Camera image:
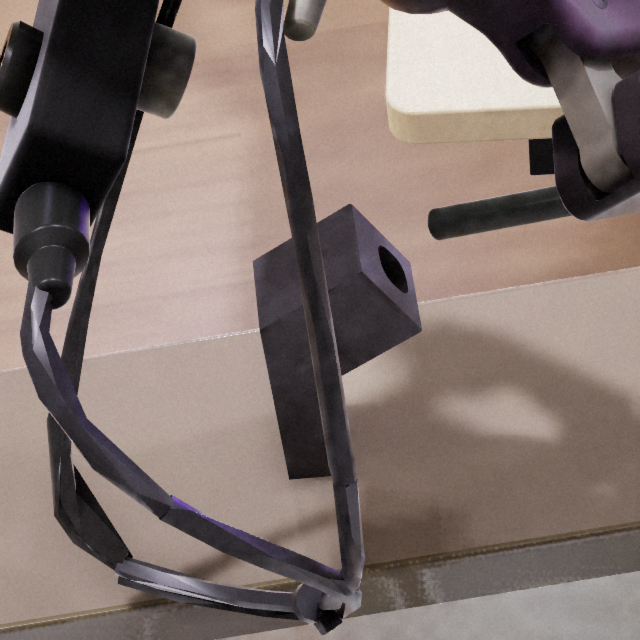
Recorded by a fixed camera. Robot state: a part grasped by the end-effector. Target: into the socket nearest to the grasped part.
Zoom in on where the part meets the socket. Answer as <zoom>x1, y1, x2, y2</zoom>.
<zoom>310, 60, 560, 310</zoom>
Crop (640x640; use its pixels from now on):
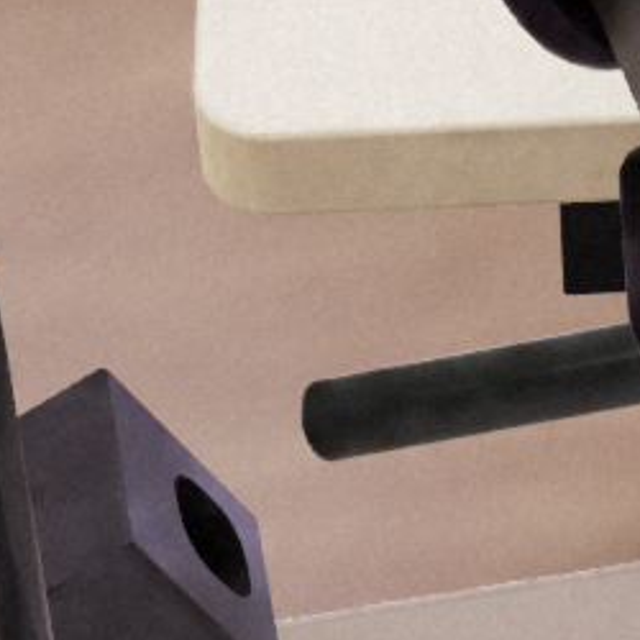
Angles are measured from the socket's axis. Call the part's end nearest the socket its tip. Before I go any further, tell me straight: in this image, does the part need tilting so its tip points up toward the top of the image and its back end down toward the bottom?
No
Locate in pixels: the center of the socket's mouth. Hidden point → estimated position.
(213, 536)
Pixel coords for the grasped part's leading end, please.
(310, 424)
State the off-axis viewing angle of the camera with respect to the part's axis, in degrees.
70
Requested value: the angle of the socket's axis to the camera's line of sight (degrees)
71
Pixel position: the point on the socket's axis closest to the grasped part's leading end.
(330, 468)
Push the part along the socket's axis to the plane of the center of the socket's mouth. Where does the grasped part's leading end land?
(193, 491)
